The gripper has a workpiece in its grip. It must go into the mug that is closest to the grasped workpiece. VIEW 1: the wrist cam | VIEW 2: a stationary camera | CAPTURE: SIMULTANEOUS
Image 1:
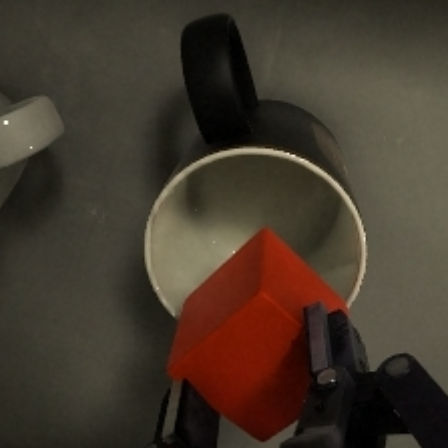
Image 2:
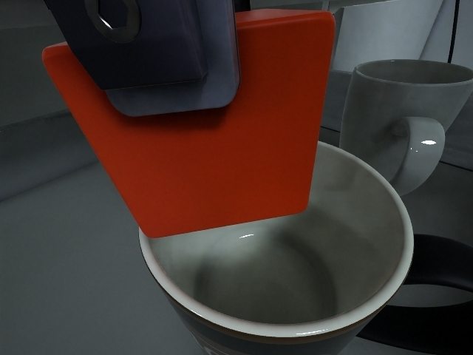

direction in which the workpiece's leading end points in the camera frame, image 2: [0.10, 0.77, 0.63]
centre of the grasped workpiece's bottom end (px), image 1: (265, 301)

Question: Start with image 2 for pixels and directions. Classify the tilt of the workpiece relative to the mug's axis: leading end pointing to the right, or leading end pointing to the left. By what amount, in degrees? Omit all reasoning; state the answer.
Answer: right, 2 degrees

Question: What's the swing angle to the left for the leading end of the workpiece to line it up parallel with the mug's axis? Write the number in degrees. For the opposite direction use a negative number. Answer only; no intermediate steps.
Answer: +2

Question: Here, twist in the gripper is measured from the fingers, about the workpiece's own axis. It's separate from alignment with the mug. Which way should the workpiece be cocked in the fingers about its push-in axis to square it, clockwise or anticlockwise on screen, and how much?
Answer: clockwise, 14°

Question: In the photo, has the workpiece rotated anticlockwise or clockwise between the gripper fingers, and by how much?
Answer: It has rotated 14° anticlockwise between the fingers.

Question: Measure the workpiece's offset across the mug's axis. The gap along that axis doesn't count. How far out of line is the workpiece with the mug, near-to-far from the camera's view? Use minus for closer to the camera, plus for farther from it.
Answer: +6.3 mm

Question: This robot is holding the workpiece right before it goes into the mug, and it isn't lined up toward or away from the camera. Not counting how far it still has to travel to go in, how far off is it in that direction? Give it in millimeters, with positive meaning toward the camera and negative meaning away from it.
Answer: -6.3 mm
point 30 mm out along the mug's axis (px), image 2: (268, 111)
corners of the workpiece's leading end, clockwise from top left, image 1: (183, 299), (265, 223), (348, 303), (265, 366)
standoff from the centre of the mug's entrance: 1.7 mm
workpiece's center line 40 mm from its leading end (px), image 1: (263, 359)
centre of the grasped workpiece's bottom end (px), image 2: (221, 177)
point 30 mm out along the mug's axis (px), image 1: (248, 299)
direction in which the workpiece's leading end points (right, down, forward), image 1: [0.04, -0.62, 0.79]
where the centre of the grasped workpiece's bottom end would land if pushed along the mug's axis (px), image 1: (265, 299)
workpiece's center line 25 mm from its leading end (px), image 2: (210, 116)

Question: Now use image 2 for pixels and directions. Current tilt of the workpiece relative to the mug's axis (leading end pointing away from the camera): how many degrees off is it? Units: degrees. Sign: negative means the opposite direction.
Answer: 0
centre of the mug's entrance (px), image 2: (265, 189)
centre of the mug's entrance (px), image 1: (253, 262)
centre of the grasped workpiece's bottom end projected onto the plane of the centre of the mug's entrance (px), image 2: (221, 181)

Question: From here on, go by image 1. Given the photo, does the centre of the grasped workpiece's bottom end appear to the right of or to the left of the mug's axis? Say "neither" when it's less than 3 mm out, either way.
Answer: right

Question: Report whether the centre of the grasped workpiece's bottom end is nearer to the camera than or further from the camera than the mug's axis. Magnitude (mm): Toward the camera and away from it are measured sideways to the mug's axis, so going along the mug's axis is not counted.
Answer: further, 16.4 mm

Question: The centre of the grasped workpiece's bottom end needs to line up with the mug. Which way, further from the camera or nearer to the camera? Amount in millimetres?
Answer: nearer, 16.4 mm
